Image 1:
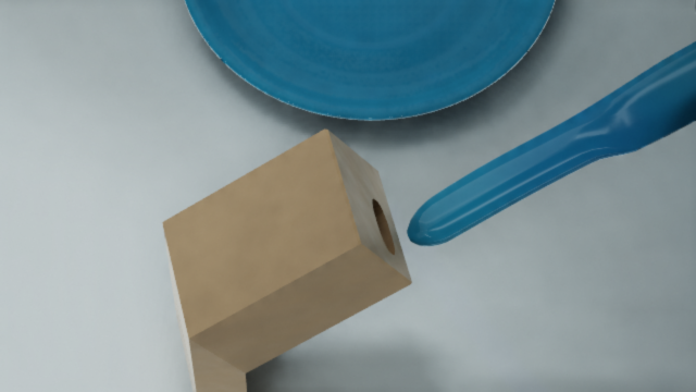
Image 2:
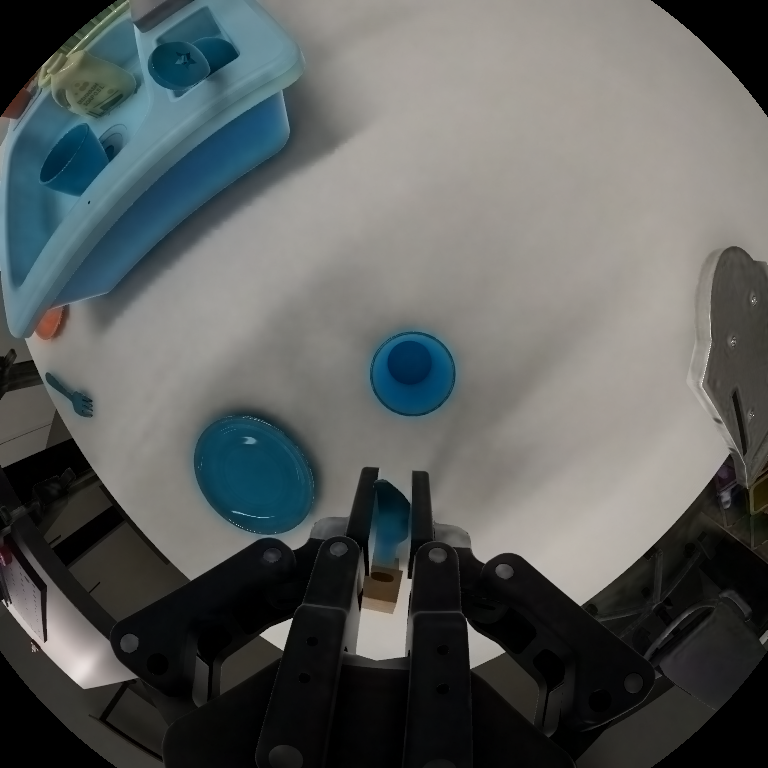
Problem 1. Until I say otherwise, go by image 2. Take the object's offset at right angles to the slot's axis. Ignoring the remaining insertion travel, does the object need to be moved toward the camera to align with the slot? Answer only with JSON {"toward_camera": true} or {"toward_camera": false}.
{"toward_camera": true}
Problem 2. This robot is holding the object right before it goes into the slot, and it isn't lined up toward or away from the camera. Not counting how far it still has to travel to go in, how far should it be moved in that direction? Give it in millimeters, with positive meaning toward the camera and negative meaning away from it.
+8.8 mm
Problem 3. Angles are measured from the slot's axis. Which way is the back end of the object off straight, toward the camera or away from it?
Toward the camera, by 2.8°.
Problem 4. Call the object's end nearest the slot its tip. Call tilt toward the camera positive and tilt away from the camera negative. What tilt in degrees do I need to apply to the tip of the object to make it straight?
+2.8°
